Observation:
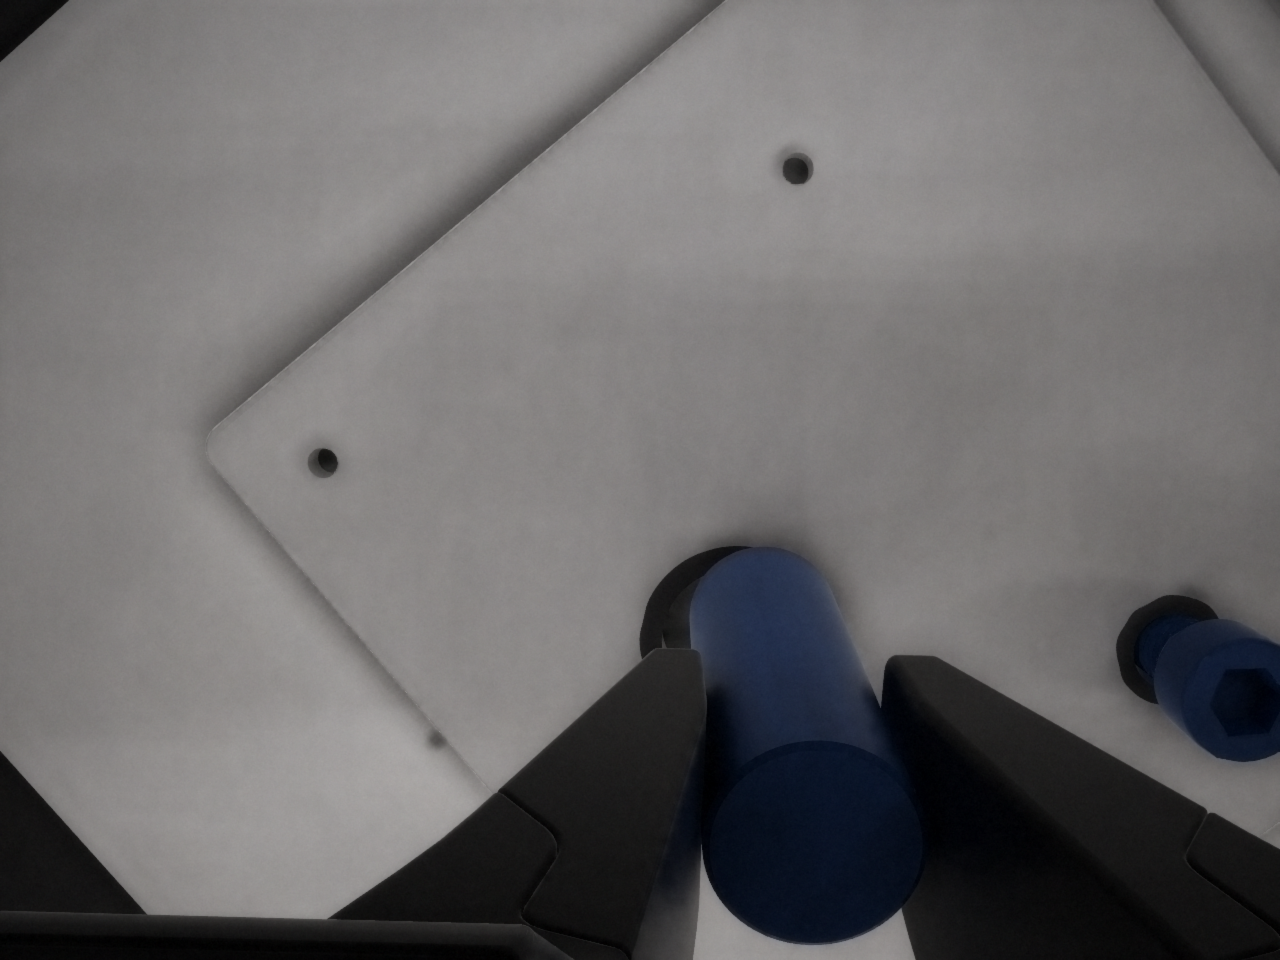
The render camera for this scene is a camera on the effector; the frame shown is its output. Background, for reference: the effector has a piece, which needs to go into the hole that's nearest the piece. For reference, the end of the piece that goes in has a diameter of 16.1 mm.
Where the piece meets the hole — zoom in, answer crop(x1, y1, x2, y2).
crop(500, 340, 1100, 940)
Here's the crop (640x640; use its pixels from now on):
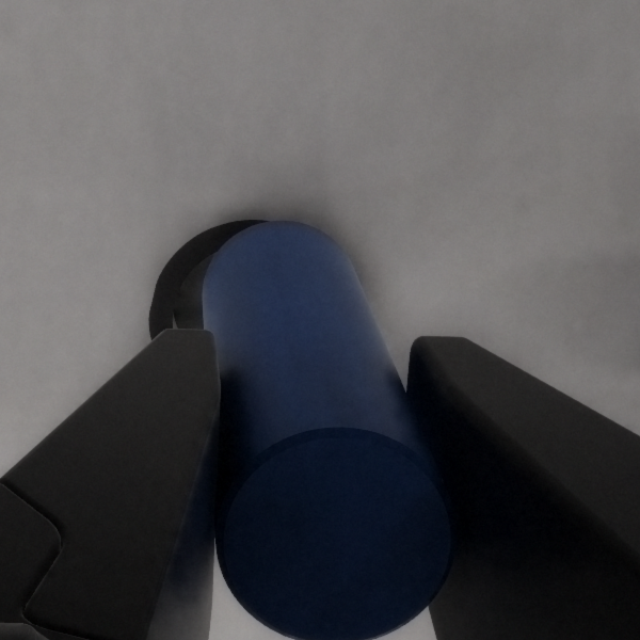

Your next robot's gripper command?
Swing the piece's back end 5 deg nearer to the camera, pivoting on its leading end. Shift the piece 4 mm to the left and 3 mm further from the camera. Then push it straight in.

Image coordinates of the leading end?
(279, 293)

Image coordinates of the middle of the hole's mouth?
(250, 320)

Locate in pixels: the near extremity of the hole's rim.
(231, 245)

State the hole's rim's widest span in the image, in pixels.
157

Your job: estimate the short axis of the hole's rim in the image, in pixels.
151

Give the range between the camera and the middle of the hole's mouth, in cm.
14.4 cm

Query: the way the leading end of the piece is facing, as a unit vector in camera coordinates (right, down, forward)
[0.01, -0.22, 0.98]

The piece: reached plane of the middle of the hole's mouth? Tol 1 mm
no

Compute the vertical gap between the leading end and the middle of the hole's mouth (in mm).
4

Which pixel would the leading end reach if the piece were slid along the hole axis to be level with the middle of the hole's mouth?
(276, 284)

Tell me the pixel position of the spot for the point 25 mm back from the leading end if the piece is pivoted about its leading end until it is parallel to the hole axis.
(302, 366)

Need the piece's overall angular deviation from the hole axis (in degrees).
5
